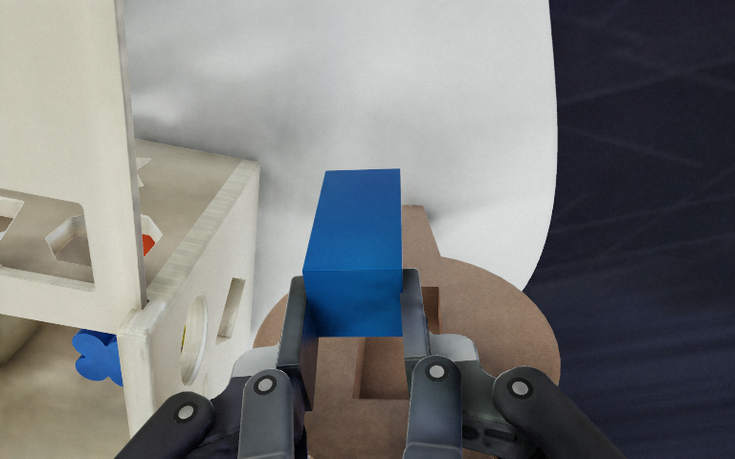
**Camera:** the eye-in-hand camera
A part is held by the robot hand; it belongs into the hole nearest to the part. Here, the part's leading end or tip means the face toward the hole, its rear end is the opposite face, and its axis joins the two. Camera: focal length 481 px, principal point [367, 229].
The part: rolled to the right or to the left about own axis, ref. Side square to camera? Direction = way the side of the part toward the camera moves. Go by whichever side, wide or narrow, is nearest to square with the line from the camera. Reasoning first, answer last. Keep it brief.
Across its leading end, its midline runs from [324, 277] to [402, 276]
Square to the camera, that would run from [324, 280] to [402, 273]
So it's rolled about 6° to the left
Answer: left
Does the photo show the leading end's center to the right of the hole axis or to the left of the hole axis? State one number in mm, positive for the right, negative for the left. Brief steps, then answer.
Leading end at [363, 276], hole at [401, 335]
Gap along the axis ≈ 28.3 mm
Pushed straight in, it lands at [368, 333]
Its miss has a component of 32.5 px to the left
Scale that way ≈ 2.5 px/mm
Offset = 32.5 / 2.5 = 13.0 mm
Answer: -13.0
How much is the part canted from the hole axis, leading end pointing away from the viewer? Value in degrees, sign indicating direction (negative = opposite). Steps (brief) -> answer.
If it were straight, the part would be seen about 54° from end-on
It's seen about 48° from end-on
Its rear end leans 54 - 48 = 6° toward the viewer, so its leading end points away from the viewer
Answer: 6
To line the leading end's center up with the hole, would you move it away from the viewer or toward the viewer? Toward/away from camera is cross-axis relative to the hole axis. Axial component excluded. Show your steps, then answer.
Leading end at [363, 276], hole at [401, 335]
Gap along the axis ≈ 28.3 mm
Pushed straight in, it lands at [368, 333]
Its miss has a component of 3.9 px away from the viewer
Scale that way ≈ 1.75 px/mm
Offset = 3.9 / 1.75 = 2.2 mm
Answer: toward
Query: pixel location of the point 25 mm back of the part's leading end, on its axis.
[358, 222]
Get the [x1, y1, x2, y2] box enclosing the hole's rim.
[351, 286, 448, 400]
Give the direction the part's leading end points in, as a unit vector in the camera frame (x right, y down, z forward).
[0.06, 0.80, 0.59]
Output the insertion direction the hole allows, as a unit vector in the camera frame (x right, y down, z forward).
[0.07, 0.86, 0.51]
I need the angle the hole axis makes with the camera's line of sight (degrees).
47°
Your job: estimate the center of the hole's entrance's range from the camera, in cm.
19.6 cm
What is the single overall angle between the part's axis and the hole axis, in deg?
6°
